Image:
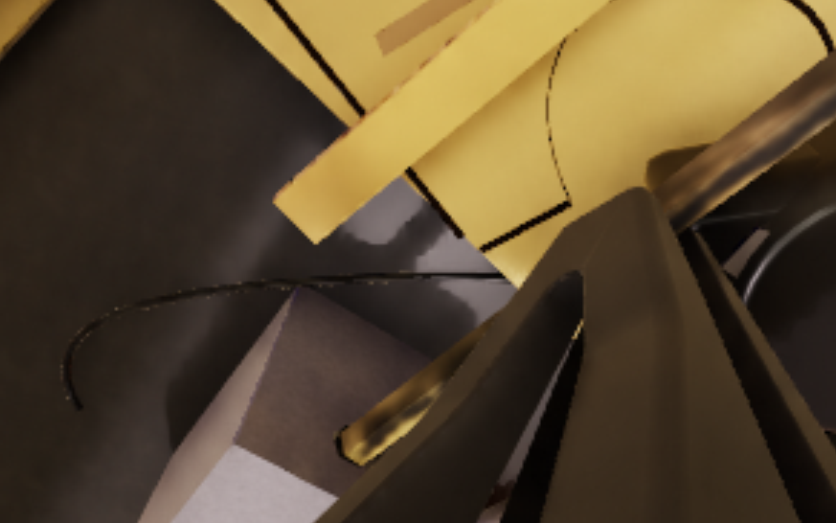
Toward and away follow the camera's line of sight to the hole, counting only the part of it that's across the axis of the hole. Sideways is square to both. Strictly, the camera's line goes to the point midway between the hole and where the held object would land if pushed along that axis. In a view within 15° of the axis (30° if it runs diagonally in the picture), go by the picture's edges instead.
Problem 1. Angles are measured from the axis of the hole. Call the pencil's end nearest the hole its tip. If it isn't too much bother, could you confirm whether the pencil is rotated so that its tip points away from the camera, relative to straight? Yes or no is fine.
Yes
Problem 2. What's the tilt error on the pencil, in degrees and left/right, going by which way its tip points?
8° left
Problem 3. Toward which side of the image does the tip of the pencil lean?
Left
